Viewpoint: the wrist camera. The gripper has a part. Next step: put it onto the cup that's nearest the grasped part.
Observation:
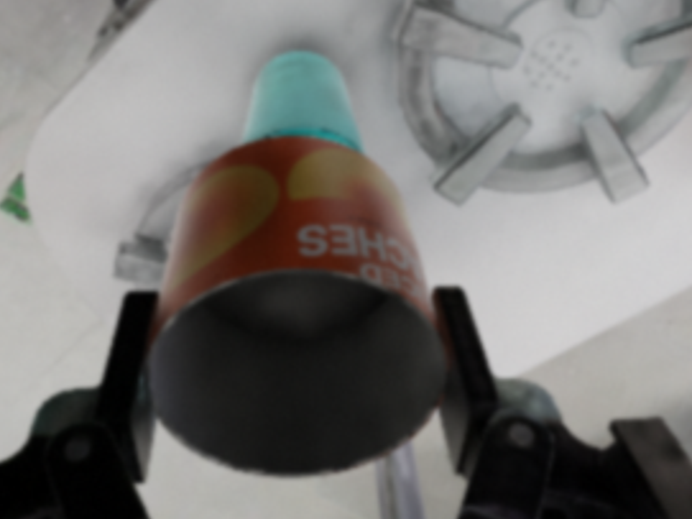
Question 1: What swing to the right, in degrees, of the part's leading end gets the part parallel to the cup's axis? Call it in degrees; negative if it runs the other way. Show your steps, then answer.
Leading end at (293, 237)
50 mm back along its center line: (297, 369)
If it were straight, that would be at (294, 379)
The difference has a component of 3.1 px to the right
At about 4.48 px/mm, that's 3.1 / 4.48 = 0.7 mm
Its back end leans asin(0.7 / 50) = 1° that way, so its leading end points to the left
=> 1
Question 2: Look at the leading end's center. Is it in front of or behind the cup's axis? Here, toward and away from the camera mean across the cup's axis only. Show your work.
Leading end at (293, 237), cup at (303, 189)
Gap along the axis ≈ 41.0 mm
Pushed straight on, it lands at (292, 157)
Its miss has a component of 32.4 px toward the viewer
Scale that way ≈ 2.51 px/mm
Offset = 32.4 / 2.51 = 12.9 mm
=> In front
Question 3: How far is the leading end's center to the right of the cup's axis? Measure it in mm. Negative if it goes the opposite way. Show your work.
Leading end at (293, 237), cup at (303, 189)
Gap along the axis ≈ 41.0 mm
Pushed straight on, it lands at (292, 157)
Its miss has a component of 10.2 px to the left
Scale that way ≈ 3.01 px/mm
Offset = 10.2 / 3.01 = 3.4 mm
=> -3.4
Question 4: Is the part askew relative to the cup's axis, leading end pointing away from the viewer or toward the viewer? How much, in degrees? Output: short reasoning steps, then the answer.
Leading end at (293, 237)
50 mm back along its center line: (297, 369)
If it were straight, that would be at (294, 379)
The difference has a component of 9.6 px toward the viewer
At about 2.87 px/mm, that's 9.6 / 2.87 = 3.3 mm
Its back end leans asin(3.3 / 50) = 4° that way, so its leading end points away from the viewer
=> 4 degrees away
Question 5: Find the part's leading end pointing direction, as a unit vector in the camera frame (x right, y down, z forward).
[-0.05, -0.60, 0.80]
